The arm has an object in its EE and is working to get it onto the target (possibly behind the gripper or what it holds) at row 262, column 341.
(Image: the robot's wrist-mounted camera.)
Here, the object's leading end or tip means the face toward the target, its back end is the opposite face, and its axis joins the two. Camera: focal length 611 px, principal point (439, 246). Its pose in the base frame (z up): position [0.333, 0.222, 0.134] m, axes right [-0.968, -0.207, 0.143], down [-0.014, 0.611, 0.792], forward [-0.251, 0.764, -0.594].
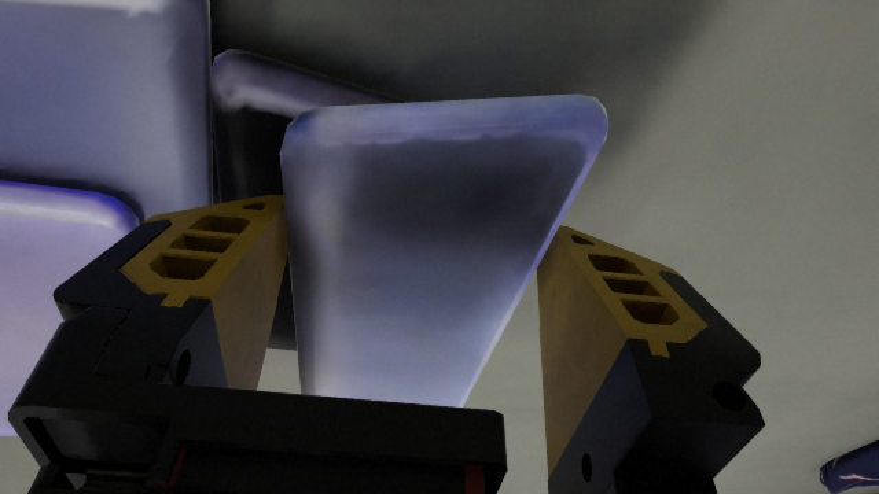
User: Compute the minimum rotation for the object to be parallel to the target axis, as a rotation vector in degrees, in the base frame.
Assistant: [-1, -10, 0]

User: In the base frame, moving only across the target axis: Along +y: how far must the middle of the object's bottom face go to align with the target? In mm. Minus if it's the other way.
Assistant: +6.6

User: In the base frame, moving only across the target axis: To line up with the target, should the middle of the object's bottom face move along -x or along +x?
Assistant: +x

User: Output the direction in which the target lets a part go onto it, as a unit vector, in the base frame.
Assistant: [0.00, 0.00, -1.00]

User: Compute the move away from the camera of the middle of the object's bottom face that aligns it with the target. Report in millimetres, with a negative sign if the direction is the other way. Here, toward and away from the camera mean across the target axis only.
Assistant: +3.8

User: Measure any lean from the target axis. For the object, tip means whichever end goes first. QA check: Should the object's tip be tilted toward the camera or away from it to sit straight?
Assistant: The tip should be tilted 3° toward the camera.

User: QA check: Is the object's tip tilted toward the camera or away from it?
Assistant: The tip is tilted 3° away from the camera.
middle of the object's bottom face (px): (395, 298)
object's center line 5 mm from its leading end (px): (394, 311)
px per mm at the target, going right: 3.0
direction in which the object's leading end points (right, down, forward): [0.03, -0.77, 0.64]
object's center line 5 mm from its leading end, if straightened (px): (397, 311)
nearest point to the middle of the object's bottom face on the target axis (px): (344, 309)
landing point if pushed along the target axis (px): (390, 251)
